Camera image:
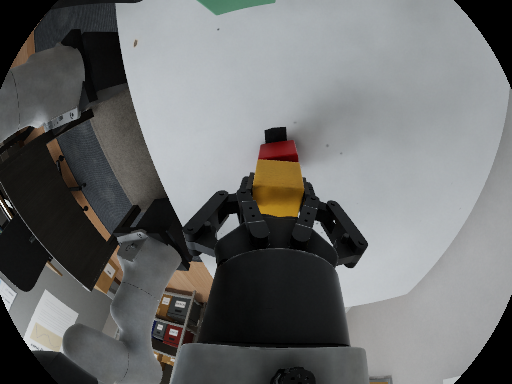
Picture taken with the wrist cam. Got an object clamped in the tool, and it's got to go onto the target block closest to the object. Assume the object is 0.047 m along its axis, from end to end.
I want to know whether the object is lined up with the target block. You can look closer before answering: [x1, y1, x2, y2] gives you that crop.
[220, 130, 320, 230]
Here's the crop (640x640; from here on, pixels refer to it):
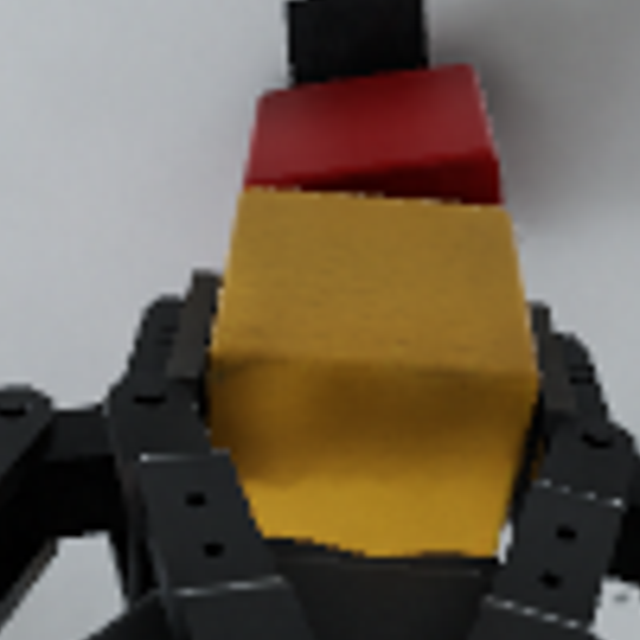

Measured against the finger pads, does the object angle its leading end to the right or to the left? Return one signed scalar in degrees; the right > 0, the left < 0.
0

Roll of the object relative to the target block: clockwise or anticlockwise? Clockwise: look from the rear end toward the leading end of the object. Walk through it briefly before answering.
Across its leading end, its midline runs from (236, 293) to (492, 313)
Matched to the target block, that would run from (239, 318) to (493, 289)
So it's rolled about 13° clockwise
So: clockwise

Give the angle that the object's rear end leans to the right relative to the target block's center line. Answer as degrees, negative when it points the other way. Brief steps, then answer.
Leading end at (364, 303)
30 mm back along its center line: (363, 412)
If it were straight, that would be at (365, 402)
The difference has a component of 2.4 px to the left
At about 6.19 px/mm, that's 2.4 / 6.19 = 0.4 mm
Its rear end leans asin(0.4 / 30) = 1° that way, so its leading end points to the right
So: -1
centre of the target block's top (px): (386, 284)
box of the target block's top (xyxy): [238, 154, 519, 400]
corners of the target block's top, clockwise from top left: (238, 190), (497, 154), (519, 372), (286, 400)
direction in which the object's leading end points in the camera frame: [0.10, -0.65, 0.76]
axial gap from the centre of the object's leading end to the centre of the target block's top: 6.5 mm
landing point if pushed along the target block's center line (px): (364, 284)
